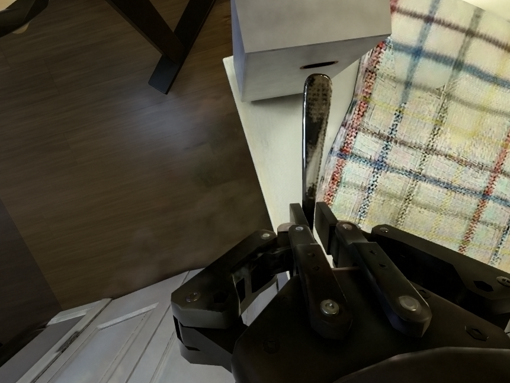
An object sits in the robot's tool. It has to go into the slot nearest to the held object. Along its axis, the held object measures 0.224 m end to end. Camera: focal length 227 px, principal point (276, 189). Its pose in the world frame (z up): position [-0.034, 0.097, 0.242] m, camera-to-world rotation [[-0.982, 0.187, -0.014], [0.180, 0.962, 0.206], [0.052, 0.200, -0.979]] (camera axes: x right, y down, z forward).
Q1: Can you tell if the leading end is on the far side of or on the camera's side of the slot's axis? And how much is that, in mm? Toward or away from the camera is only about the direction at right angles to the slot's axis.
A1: Hard to tell from this view: somewhere between 10.0 mm to the camera's side and 0.0 mm. I'd look again from closer, or from another side.
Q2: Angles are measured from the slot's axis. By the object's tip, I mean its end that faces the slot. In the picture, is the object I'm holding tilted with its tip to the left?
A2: No
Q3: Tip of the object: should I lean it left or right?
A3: Left.
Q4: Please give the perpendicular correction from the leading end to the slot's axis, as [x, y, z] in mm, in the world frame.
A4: [-0.7, 0.0, -1.6]
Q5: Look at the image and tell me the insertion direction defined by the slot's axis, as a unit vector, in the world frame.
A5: [0.00, -1.00, 0.00]
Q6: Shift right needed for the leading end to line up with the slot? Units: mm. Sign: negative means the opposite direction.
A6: 0.3
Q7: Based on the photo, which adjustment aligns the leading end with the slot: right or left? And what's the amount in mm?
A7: 0.3 mm right
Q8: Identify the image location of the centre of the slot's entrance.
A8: (318, 65)
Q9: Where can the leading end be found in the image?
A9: (319, 73)
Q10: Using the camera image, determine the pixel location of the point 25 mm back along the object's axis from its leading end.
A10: (316, 114)
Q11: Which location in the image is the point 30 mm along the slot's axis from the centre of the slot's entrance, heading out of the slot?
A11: (325, 113)
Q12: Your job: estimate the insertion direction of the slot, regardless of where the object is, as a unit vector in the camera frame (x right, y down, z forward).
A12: [-0.18, -0.96, -0.21]
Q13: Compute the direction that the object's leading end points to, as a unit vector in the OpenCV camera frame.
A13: [0.05, -0.96, -0.26]
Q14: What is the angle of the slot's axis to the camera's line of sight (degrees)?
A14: 76
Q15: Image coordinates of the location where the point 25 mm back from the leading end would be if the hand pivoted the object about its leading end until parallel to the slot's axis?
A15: (325, 114)
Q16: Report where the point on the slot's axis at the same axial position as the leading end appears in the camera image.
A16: (320, 74)
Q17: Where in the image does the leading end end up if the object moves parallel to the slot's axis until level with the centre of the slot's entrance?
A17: (318, 64)
